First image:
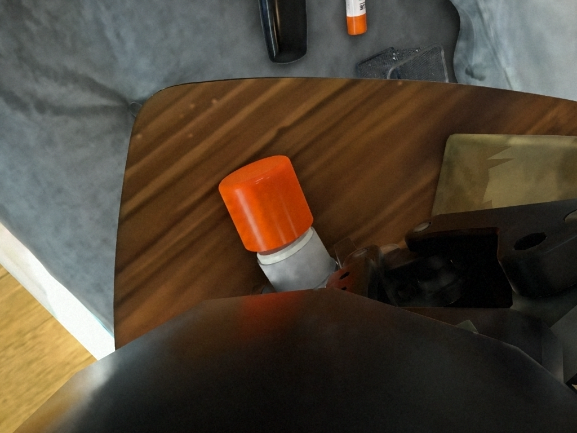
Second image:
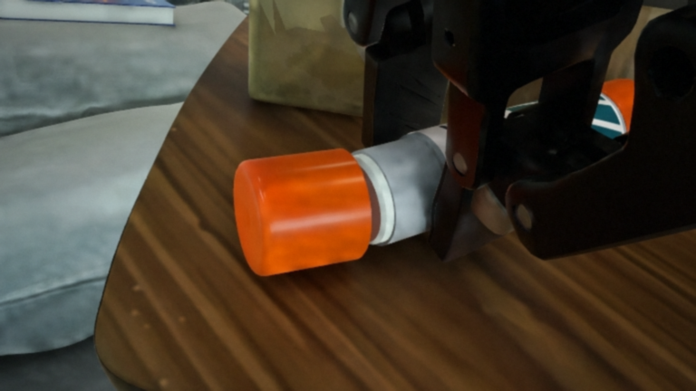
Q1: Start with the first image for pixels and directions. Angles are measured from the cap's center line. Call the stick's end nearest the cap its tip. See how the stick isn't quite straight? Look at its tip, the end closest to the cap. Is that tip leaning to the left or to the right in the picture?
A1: Left

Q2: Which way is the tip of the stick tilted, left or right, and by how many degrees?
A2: Left, 8 degrees

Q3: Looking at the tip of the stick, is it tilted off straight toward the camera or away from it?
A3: Away
